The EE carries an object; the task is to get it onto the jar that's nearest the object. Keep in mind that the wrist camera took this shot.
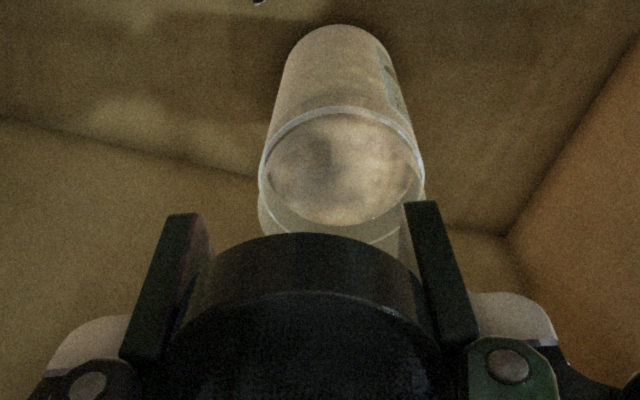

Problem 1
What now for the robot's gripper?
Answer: Shift the object 7.1 mm to the right and 1.6 mm toward the viewer. Then guide it straight on.
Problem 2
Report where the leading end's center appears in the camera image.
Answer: [306, 325]
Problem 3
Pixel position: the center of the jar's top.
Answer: [341, 214]
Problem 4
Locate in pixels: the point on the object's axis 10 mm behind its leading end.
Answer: [304, 374]
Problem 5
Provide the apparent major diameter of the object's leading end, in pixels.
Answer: 249
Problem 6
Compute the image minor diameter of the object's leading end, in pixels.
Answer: 164
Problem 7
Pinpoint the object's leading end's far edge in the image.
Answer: [309, 394]
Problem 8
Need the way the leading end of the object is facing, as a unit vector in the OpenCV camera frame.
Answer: [0.01, -0.59, 0.81]
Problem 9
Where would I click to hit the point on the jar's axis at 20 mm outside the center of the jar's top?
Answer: [344, 274]
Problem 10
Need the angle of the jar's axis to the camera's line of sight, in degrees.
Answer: 37
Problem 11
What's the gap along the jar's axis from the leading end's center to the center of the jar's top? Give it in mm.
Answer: 31.4 mm
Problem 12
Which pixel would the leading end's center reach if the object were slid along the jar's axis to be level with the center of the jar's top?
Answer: [311, 219]
